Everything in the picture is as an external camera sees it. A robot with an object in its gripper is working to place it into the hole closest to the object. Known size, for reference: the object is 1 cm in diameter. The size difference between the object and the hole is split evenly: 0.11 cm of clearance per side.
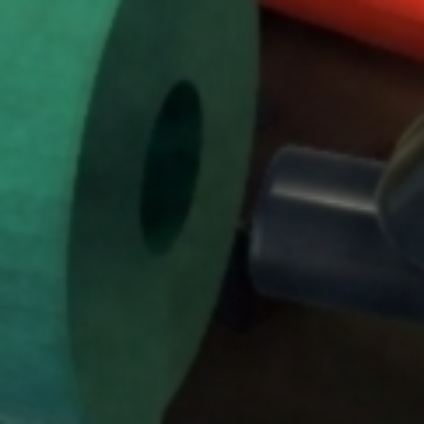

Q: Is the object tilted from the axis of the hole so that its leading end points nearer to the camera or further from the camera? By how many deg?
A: nearer, 1°
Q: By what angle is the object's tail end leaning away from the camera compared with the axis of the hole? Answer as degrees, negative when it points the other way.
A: 1
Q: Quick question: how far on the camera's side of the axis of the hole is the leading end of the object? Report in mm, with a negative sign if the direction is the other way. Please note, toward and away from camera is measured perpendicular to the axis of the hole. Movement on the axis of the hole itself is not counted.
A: 1.3
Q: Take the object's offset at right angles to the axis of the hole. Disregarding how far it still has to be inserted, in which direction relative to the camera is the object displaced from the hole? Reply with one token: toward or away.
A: toward
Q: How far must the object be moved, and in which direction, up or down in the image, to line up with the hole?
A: 2.1 mm up
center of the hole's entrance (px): (172, 168)
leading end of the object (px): (270, 218)
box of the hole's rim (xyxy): [140, 78, 202, 257]
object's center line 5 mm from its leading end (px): (343, 232)
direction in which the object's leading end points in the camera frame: [-0.95, -0.19, 0.23]
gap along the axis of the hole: 7.7 mm
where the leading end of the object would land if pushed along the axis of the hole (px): (161, 198)
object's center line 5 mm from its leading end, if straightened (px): (343, 231)
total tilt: 1°
